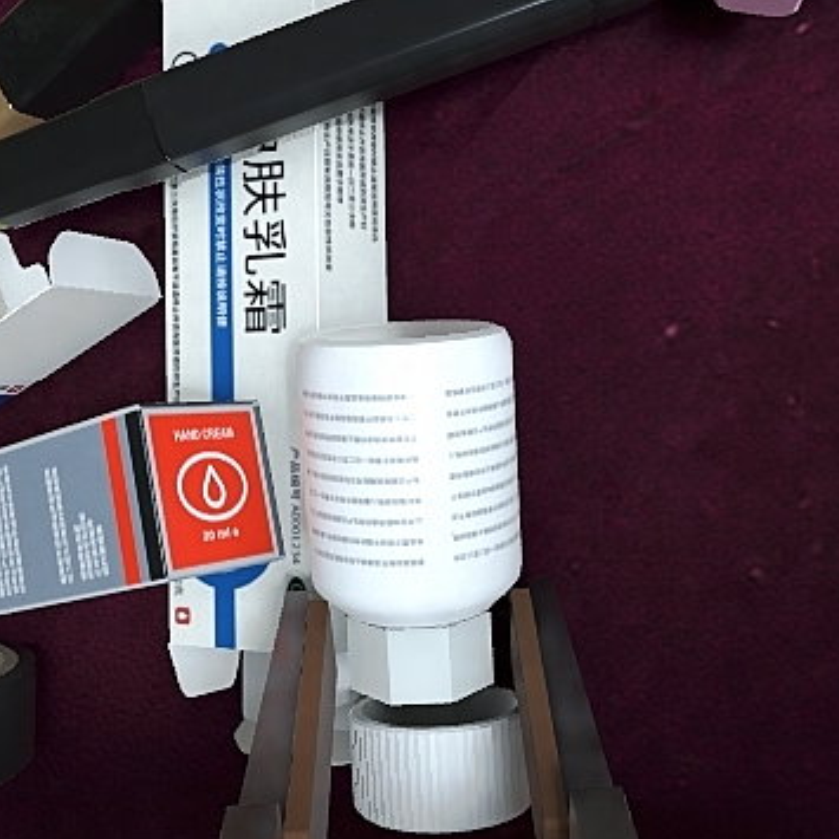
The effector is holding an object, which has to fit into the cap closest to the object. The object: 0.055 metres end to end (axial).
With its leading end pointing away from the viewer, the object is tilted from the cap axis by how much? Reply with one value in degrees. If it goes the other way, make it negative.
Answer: 9

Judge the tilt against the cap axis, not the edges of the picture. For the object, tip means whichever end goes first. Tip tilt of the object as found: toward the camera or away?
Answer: As found, the tip is tilted 9° away from the camera.

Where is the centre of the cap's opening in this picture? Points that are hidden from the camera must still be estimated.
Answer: x=439, y=704

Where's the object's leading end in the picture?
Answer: x=422, y=674

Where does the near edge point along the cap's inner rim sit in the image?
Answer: x=441, y=726

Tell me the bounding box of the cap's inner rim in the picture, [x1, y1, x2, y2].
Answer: [360, 685, 517, 726]

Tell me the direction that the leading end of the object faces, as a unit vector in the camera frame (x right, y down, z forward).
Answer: [0.06, 0.99, 0.11]

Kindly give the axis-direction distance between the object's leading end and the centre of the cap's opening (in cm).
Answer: 0.54

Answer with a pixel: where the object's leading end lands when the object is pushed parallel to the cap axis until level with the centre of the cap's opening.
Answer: x=424, y=709

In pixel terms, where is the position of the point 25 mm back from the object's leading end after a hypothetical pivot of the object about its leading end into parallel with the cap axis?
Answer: x=413, y=517
